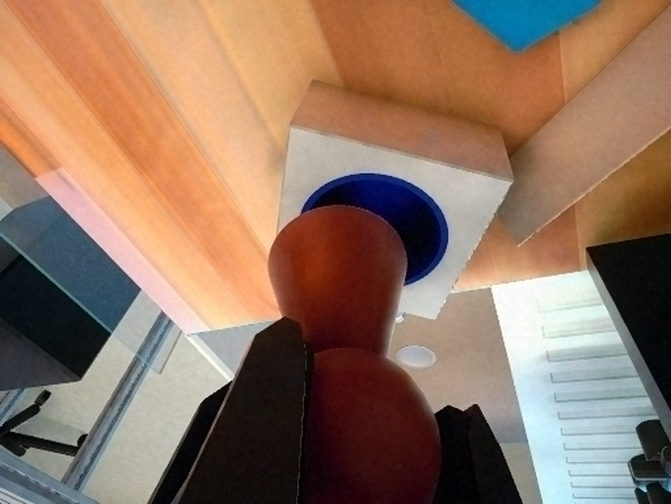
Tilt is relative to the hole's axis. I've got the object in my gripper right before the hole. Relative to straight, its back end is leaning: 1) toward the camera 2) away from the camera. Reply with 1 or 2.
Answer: 1
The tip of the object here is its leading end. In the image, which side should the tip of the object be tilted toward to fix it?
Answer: Right
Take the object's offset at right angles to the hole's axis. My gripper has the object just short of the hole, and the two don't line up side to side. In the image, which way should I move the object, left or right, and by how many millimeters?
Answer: Right, 8.3 mm
